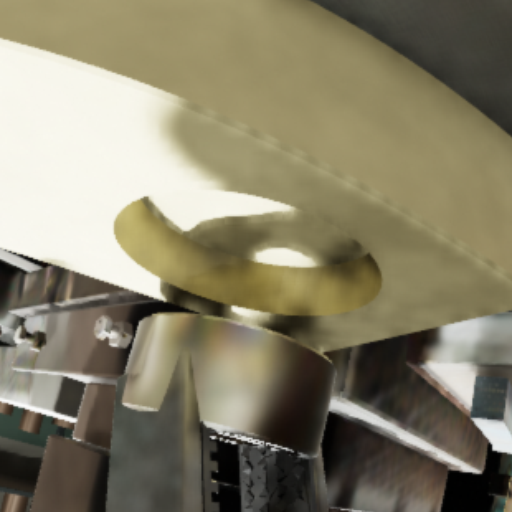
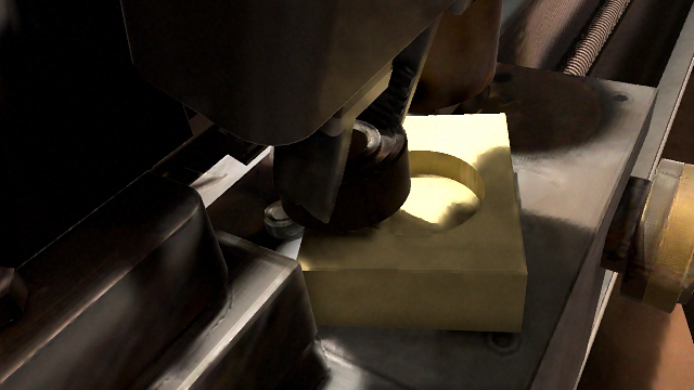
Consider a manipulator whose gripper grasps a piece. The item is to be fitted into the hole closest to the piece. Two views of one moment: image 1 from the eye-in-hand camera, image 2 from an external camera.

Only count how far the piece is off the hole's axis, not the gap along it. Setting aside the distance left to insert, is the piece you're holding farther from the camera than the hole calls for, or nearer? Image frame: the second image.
Nearer
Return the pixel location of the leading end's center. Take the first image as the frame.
[237, 348]
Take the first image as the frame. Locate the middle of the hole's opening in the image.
[245, 265]
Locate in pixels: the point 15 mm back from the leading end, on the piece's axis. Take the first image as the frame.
[222, 407]
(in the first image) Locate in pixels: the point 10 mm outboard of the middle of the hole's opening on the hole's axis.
[234, 312]
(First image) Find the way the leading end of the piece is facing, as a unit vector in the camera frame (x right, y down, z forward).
[0.25, -0.95, 0.18]
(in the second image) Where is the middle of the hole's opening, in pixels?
[415, 189]
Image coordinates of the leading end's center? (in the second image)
[345, 189]
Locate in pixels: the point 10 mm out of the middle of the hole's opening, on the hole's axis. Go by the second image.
[414, 169]
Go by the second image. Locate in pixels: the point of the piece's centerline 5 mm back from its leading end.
[343, 179]
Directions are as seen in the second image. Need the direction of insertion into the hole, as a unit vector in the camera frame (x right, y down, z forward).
[0.12, 0.77, 0.63]
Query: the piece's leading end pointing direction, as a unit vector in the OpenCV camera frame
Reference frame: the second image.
[0.13, 0.77, 0.62]
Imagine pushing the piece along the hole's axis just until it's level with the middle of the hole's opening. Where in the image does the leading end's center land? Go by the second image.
[348, 209]
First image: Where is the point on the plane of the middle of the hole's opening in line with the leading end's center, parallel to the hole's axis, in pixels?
[246, 310]
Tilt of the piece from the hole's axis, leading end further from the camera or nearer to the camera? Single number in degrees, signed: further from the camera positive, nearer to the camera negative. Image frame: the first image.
-1
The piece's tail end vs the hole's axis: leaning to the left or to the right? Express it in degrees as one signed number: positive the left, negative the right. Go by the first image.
+1
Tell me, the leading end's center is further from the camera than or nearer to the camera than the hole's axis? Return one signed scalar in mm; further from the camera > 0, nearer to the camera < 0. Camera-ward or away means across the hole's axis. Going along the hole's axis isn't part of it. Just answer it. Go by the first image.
+28
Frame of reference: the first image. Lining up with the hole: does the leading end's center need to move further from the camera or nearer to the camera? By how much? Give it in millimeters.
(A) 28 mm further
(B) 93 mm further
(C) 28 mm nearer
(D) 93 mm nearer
C
